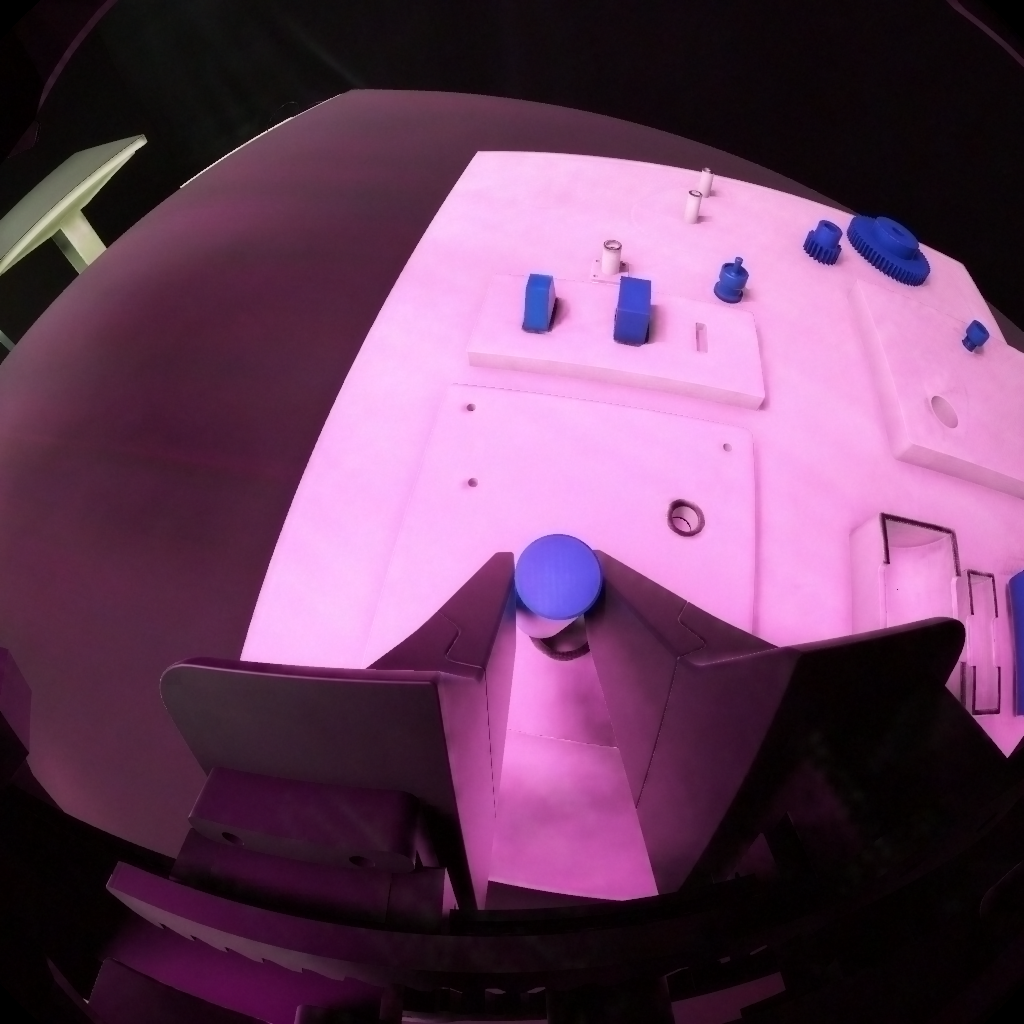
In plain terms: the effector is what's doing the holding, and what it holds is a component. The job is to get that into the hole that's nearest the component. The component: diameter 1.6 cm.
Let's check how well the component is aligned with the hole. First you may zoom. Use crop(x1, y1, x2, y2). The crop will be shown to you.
crop(430, 470, 640, 680)
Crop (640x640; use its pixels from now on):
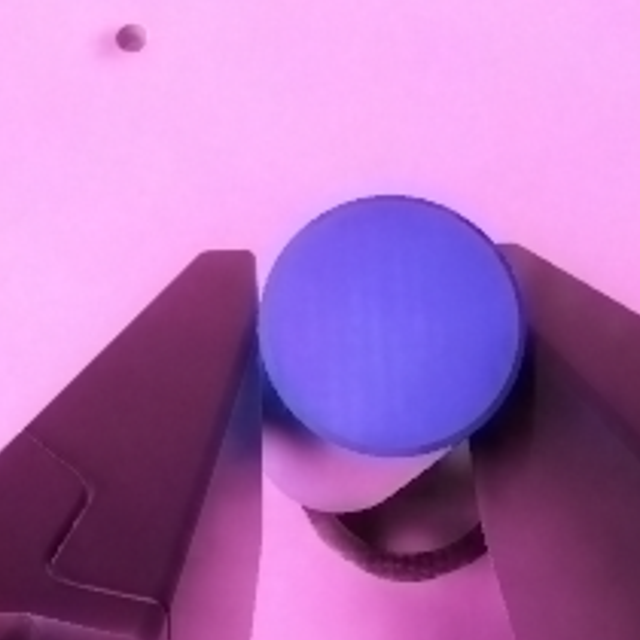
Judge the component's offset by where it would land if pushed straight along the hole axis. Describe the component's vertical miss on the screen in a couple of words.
Too far up
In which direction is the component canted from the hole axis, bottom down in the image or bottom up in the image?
Up
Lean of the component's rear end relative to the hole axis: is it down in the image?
Yes
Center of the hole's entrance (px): (410, 461)
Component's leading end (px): (337, 426)
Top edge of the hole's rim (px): (407, 372)
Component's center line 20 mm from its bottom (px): (355, 394)
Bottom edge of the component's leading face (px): (338, 513)
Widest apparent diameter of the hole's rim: 185 px
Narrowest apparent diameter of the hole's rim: 178 px
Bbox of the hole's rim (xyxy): [317, 373, 501, 552]
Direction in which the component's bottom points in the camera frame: [-0.01, 0.32, 0.95]
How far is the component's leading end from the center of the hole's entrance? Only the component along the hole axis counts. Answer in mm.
Hard to tell when looking along the axis: roughly 0 to 14 mm. A side view would help.
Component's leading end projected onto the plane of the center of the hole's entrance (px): (338, 430)
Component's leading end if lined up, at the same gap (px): (410, 458)
